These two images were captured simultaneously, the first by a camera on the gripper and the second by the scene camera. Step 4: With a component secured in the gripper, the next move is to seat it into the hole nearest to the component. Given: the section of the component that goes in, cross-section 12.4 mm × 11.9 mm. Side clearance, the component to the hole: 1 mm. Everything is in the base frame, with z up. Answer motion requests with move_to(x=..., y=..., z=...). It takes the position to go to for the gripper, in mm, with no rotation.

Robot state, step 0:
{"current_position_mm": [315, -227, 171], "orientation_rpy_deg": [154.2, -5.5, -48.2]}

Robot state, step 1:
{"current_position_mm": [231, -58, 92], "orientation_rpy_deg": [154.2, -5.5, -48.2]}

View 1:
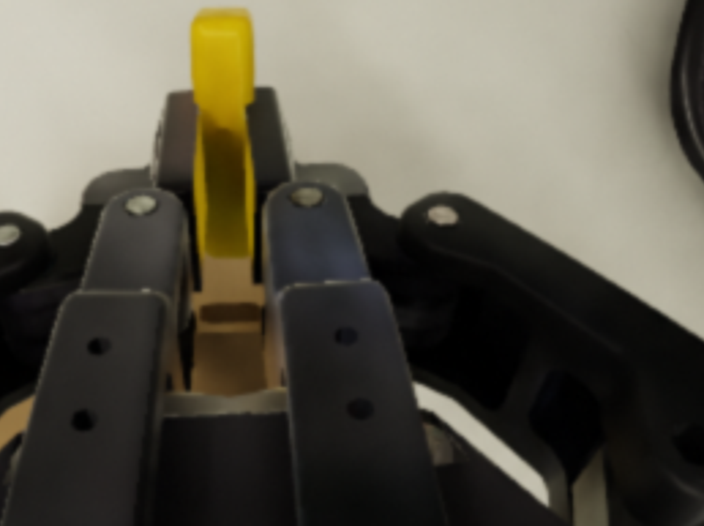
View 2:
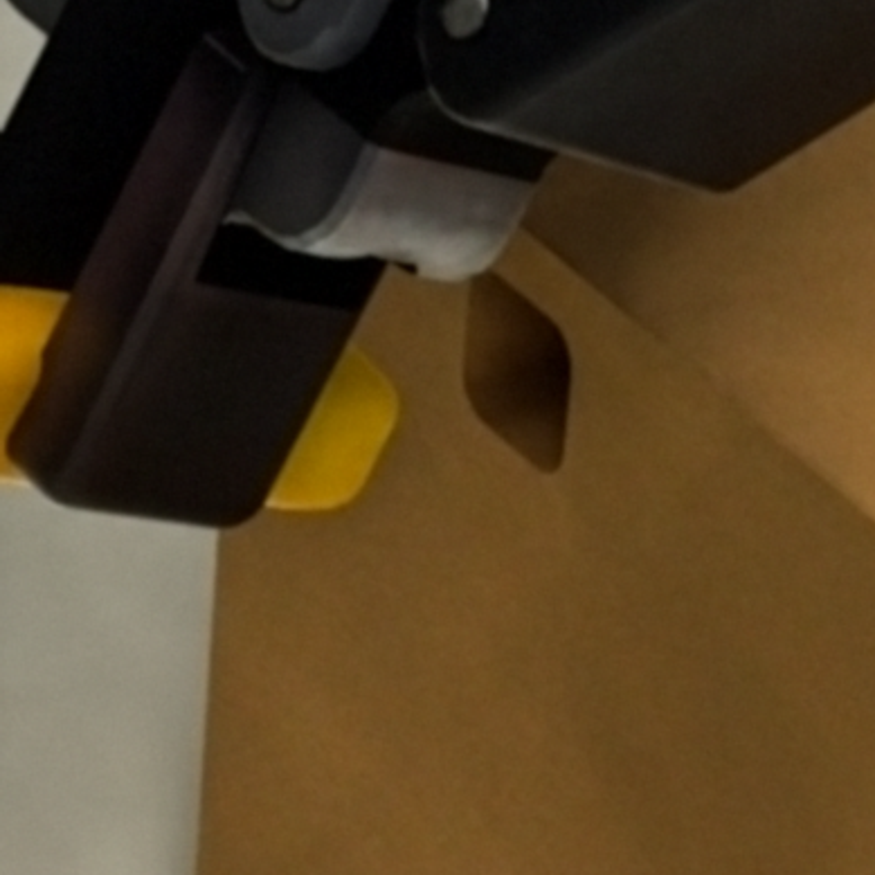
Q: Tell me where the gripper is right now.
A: [231, -58, 92]
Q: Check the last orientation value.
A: [154.2, -5.5, -48.2]
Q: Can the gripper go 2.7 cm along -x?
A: move_to(x=204, y=-58, z=92)
